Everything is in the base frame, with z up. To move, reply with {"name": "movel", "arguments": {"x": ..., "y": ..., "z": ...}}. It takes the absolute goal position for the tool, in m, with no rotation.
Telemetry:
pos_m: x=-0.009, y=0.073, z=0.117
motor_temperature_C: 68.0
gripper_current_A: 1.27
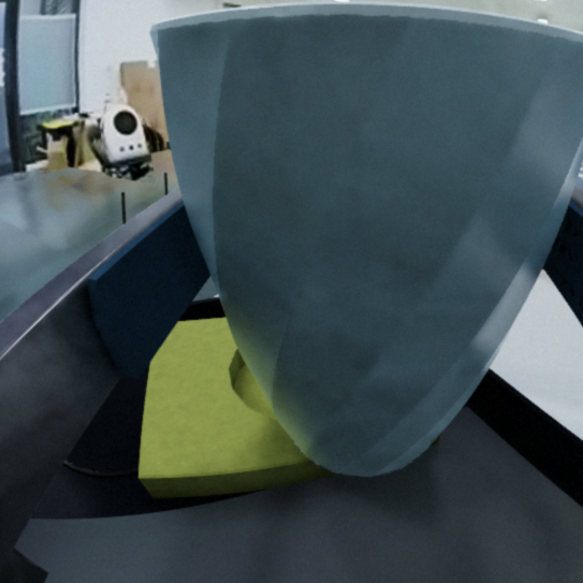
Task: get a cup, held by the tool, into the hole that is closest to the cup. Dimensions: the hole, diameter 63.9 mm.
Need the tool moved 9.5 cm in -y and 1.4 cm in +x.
{"name": "movel", "arguments": {"x": 0.005, "y": -0.022, "z": 0.117}}
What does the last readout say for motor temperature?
68.0 C
